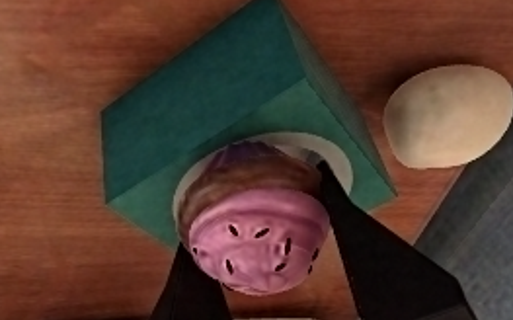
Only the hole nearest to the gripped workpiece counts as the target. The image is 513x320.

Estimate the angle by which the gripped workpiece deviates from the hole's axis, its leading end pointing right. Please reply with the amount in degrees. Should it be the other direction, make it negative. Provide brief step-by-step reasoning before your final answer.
Leading end at (244, 167)
50 mm back along its center line: (267, 282)
If it were straight, that would be at (273, 285)
The difference has a component of 5.2 px left
At about 3.31 px/mm, that's 5.2 / 3.31 = 1.6 mm
Its rear end leans asin(1.6 / 50) = 2° that way, so its leading end points right
Final answer: +2

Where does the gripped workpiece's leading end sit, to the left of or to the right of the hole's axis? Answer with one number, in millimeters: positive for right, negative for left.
-3.5

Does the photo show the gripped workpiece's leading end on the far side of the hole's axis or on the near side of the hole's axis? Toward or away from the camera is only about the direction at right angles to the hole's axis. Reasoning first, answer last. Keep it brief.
Leading end at (244, 167), hole at (262, 198)
Gap along the axis ≈ 2.7 mm
Pushed straight in, it lands at (242, 161)
Its miss has a component of 40.5 px to the near side
Scale that way ≈ 1.74 px/mm
Offset = 40.5 / 1.74 = 23.3 mm
Final answer: near side

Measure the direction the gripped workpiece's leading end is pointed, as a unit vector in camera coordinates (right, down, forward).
[-0.07, -0.78, 0.63]

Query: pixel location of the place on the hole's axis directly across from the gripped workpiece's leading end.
(263, 203)
